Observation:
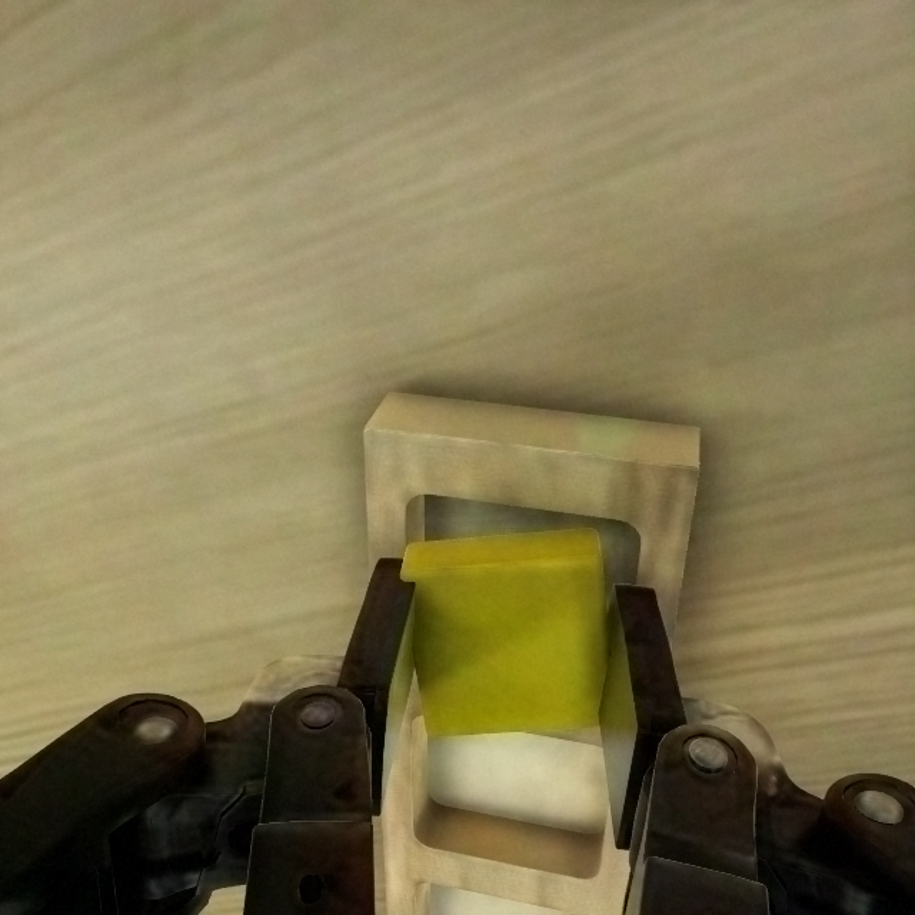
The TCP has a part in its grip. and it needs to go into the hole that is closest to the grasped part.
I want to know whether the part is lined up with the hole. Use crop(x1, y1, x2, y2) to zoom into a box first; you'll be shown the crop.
crop(260, 390, 720, 850)
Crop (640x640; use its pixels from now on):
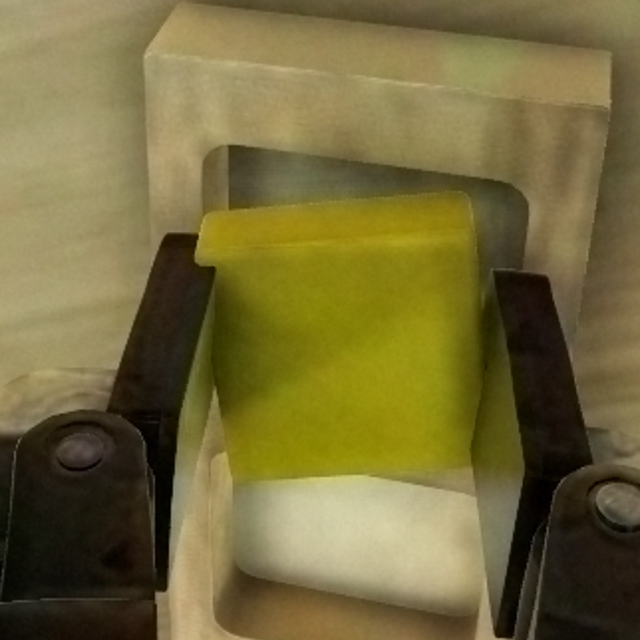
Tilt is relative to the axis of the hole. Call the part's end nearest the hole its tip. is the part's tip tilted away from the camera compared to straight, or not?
yes
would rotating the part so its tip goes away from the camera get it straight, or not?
no
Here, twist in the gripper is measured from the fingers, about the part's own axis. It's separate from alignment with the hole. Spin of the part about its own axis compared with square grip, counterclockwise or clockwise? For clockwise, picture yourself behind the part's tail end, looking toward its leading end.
counterclockwise
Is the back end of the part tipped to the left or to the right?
right
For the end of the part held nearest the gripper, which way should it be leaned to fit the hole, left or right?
left
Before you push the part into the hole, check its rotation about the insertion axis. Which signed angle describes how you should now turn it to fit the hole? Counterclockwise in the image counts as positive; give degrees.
-9°
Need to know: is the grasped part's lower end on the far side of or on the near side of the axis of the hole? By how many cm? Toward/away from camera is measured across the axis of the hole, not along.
0.04 cm to the near side
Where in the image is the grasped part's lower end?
[348, 314]
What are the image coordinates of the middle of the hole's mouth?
[356, 294]
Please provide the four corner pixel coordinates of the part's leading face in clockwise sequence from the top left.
[202, 209], [468, 186], [486, 414], [238, 430]
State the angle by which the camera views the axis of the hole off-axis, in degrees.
39
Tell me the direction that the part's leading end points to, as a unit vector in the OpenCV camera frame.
[0.06, -0.38, 0.92]
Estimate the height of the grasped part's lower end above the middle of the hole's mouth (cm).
0.47
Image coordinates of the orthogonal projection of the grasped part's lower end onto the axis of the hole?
[349, 317]
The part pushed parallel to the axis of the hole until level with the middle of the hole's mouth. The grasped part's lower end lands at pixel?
[355, 291]
